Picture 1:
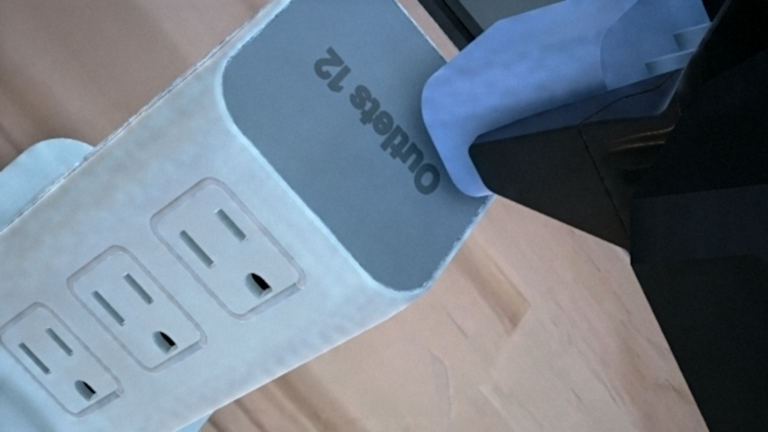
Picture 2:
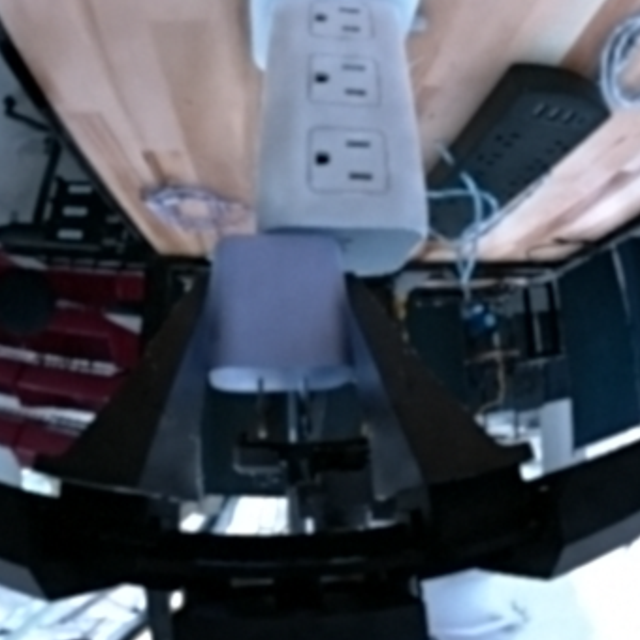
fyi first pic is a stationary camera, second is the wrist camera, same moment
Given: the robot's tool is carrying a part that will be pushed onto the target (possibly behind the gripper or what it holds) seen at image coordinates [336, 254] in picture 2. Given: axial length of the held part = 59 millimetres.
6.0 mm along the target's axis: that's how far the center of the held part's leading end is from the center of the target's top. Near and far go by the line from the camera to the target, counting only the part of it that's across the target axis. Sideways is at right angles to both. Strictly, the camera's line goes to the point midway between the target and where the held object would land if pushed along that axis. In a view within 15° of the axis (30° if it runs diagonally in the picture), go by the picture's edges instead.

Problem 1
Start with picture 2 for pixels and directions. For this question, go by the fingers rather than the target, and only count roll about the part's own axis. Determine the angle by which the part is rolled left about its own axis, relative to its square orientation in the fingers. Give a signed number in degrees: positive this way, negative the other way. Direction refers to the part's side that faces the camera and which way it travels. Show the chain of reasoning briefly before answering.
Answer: Across its leading end, its midline runs from (214, 254) to (335, 257)
Square in the fingers, that would run from (215, 258) to (336, 253)
So it's rolled about 7° right
=> -7
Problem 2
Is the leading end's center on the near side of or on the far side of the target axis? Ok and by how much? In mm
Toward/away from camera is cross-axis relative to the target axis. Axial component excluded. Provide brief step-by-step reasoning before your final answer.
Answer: Picture 2: leading end at (275, 256), target at (336, 254)
Picture 1: leading end at (489, 106), target at (375, 122)
Let g be the gap along the axis, d the offset away from picture 2's camera, and s the offset to the right in picture 2
s ≈ -21.9 mm
In picture 2 it looks 0.3 mm out along the axis: 0.95 g + 0.3 d + 0.02 s = 0.3
In picture 1 it looks 10.6 mm across the axis (down is positive): -0.97 d + 0.23 s = 10.6
Solving: g = 5.9 mm, d = -16.1 mm
=> 16.1 mm to the near side
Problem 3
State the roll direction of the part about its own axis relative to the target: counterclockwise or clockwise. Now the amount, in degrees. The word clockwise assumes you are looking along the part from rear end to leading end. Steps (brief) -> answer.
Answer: Across its leading end, its midline runs from (214, 254) to (335, 257)
Matched to the target, that would run from (214, 257) to (336, 254)
So it's rolled about 6° clockwise
=> 6° clockwise
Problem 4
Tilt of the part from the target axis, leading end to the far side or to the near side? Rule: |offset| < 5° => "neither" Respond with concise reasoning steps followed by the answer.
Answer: If it were straight, the part would be seen about 73° from end-on
It's seen about 58° from end-on
Its rear end leans 73 - 58 = 15° to the near side, so its leading end points to the far side
=> far side
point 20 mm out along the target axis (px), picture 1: (439, 78)
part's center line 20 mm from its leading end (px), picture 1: (567, 86)
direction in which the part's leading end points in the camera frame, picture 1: [-0.72, 0.14, 0.68]
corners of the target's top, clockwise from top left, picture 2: (252, 222), (438, 227), (393, 275), (261, 273)
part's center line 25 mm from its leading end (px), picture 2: (278, 324)
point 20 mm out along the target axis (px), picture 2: (338, 306)
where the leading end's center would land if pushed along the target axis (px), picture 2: (276, 239)
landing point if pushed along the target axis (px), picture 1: (471, 118)
